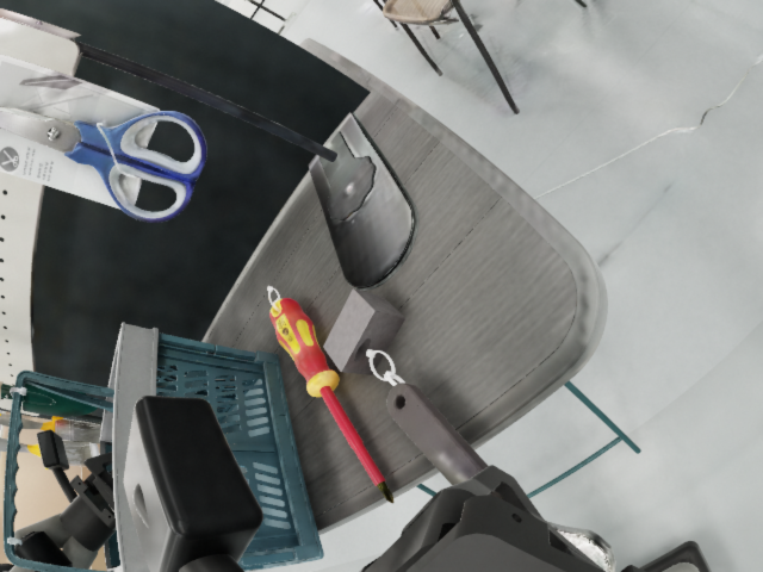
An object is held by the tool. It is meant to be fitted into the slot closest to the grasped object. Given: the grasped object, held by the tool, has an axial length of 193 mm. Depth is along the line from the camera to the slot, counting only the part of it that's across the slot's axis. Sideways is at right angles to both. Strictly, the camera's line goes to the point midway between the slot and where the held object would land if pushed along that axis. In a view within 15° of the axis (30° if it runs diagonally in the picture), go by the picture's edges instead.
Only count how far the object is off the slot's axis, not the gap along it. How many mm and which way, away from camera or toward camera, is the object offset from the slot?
1.8 mm away from the camera.
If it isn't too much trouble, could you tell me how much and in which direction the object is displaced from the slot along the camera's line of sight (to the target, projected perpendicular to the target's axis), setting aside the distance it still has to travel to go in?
1.8 mm away from the camera
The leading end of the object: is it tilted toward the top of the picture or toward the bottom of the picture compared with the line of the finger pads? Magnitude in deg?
2° down
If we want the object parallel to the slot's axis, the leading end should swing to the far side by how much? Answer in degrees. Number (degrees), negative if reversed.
-1
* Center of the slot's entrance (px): (362, 350)
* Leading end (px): (368, 350)
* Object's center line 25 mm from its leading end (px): (389, 373)
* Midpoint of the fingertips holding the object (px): (487, 487)
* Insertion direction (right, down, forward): [-0.51, -0.46, 0.73]
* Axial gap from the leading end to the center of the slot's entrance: 1.3 mm
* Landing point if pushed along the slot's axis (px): (367, 349)
